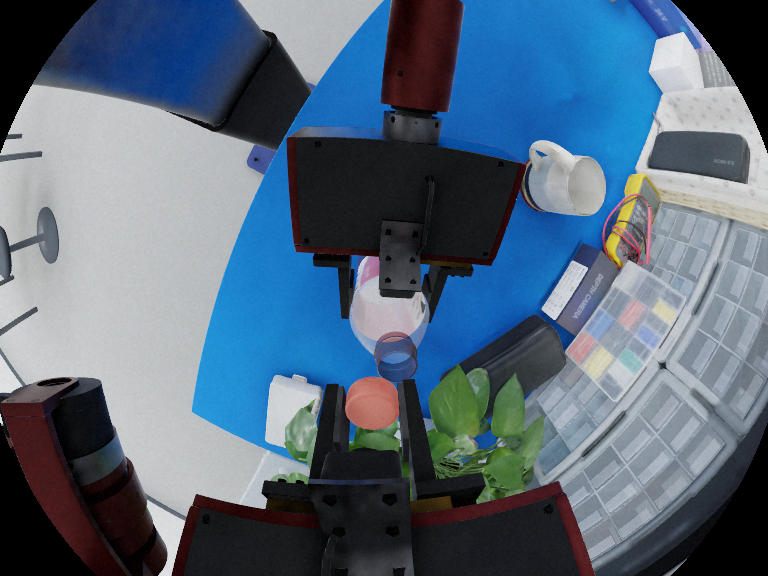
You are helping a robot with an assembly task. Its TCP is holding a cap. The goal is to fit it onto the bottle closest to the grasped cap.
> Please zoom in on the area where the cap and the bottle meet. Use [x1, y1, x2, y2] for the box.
[290, 290, 440, 440]
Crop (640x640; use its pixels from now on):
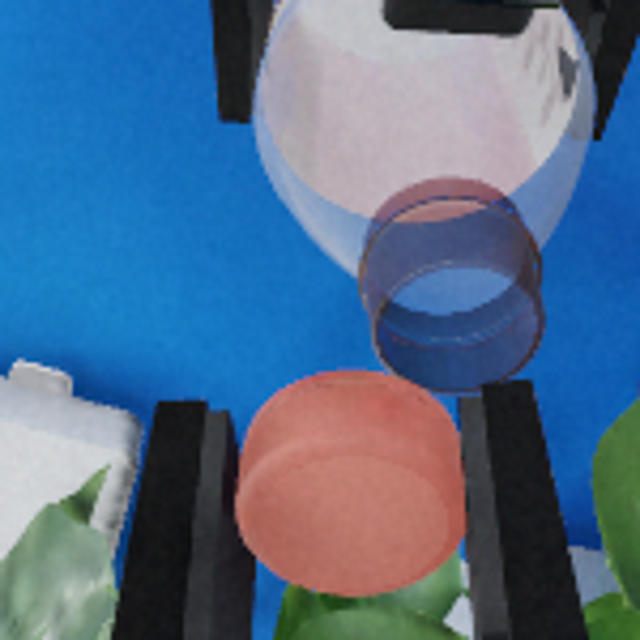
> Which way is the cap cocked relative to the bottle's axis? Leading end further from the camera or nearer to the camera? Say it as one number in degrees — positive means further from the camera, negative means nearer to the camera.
2
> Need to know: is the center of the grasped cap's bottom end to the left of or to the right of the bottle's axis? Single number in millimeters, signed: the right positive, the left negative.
-16.1
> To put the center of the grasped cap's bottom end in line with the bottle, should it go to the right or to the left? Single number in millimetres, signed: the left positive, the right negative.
-16.1
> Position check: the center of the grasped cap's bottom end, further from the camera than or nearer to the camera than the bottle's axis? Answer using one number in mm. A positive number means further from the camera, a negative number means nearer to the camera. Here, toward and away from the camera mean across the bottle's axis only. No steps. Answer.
8.1
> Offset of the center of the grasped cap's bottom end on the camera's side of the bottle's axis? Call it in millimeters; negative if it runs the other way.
-8.1
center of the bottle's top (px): (458, 331)
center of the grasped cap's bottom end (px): (352, 452)
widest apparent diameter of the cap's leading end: 216 px
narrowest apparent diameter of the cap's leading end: 159 px
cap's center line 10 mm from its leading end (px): (352, 501)
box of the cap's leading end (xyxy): [244, 367, 460, 527]
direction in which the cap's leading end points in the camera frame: [-0.03, -0.32, 0.95]
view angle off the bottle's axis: 37°
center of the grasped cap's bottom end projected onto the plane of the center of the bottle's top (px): (351, 383)
